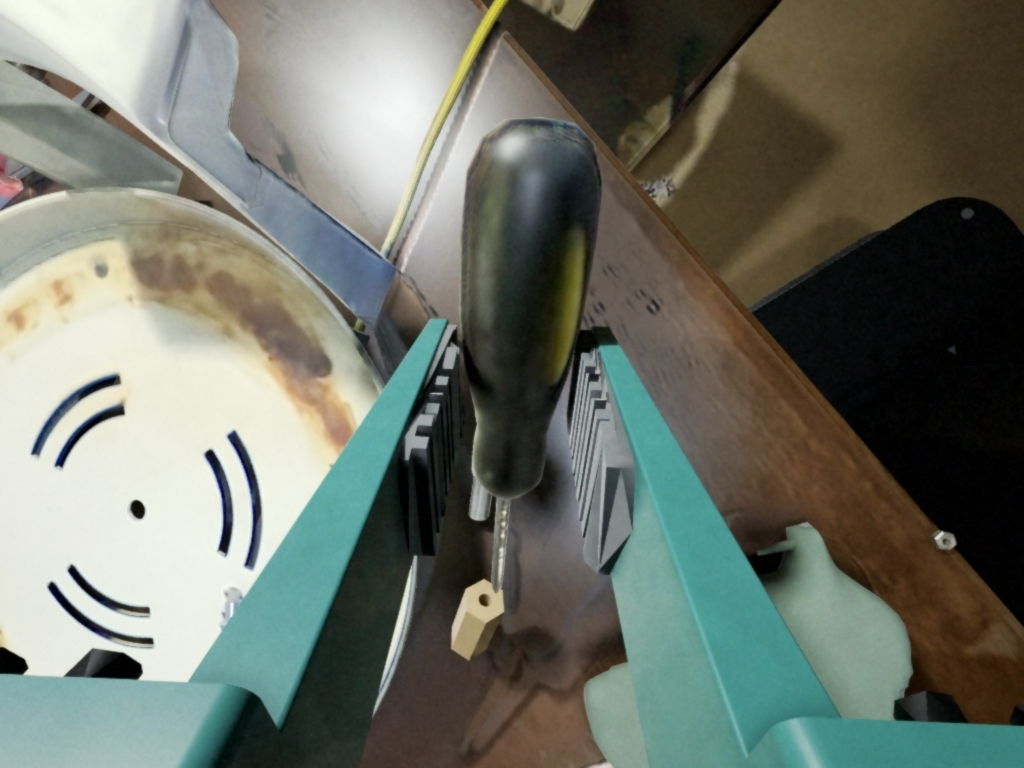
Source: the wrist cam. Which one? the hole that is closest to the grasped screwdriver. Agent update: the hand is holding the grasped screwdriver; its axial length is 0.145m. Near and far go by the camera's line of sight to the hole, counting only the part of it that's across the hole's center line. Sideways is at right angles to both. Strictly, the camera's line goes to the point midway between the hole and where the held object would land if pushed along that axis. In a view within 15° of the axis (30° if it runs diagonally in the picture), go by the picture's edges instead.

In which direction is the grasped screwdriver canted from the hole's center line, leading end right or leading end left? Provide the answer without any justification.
Right

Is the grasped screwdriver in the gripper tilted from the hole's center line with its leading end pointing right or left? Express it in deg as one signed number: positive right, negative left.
10

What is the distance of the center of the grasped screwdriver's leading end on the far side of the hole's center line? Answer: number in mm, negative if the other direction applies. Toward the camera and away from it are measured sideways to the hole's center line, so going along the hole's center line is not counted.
-2

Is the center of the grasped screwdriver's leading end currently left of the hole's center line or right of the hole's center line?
Right

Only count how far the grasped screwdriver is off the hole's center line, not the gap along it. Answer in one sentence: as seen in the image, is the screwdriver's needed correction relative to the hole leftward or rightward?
Its needed correction is leftward.

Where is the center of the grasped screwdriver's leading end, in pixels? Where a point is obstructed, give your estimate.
(496, 592)

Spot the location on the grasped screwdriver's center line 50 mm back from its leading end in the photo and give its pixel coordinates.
(506, 496)

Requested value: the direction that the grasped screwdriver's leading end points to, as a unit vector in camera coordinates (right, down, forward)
[-0.08, 0.84, 0.54]

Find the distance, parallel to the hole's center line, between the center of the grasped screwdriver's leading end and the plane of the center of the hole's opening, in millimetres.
11 mm

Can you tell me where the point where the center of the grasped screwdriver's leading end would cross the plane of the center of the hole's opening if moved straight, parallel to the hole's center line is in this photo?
(489, 607)
